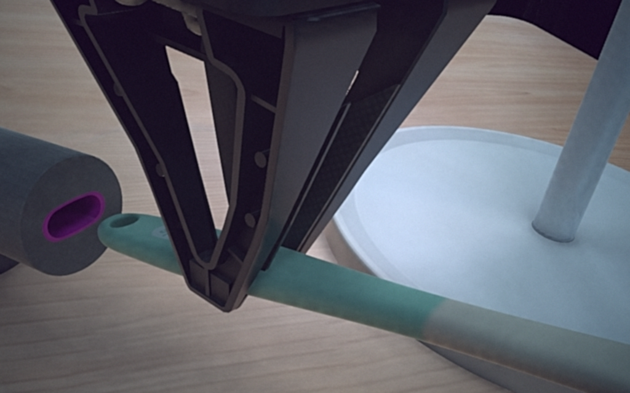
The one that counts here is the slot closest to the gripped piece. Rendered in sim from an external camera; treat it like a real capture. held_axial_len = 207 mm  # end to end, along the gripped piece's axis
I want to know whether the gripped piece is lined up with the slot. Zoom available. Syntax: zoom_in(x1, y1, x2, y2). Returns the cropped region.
zoom_in(0, 140, 200, 340)
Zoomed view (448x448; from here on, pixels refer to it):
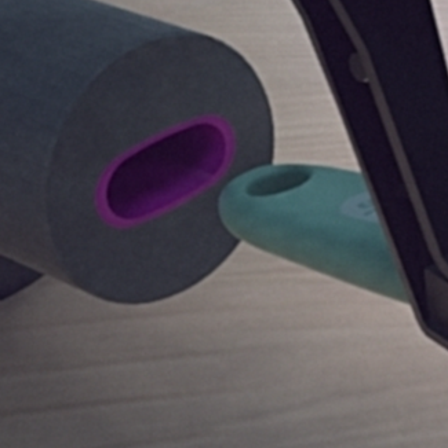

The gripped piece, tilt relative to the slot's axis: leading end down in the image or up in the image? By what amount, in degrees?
down, 3 degrees

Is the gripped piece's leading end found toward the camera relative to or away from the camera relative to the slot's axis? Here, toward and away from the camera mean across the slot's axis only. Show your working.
Leading end at x=241, y=191, slot at x=168, y=170
Gap along the axis ≈ 10.5 mm
Pushed straight in, it lands at x=184, y=170
Its miss has a component of 15.2 px away from the camera
Scale that way ≈ 6.17 px/mm
Offset = 15.2 / 6.17 = 2.5 mm
So: away

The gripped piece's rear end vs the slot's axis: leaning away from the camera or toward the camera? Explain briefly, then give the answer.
If it were straight, the gripped piece would be seen about 45° from end-on
It's seen about 37° from end-on
Its rear end leans 45 - 37 = 8° toward the camera, so its leading end points away from the camera
So: toward

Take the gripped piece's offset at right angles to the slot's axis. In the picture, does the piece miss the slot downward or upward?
It misses upward in the picture.

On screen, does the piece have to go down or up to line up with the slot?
Down

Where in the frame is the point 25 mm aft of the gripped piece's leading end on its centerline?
x=374, y=229

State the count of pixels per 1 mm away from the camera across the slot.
6.2

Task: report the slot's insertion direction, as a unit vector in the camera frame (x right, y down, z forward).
[-0.82, -0.24, 0.52]

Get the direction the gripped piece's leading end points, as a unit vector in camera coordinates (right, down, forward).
[-0.77, -0.14, 0.62]

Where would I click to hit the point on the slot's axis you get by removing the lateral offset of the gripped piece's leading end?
x=224, y=192

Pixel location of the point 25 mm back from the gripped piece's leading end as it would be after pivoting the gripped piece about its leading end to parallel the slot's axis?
x=390, y=247
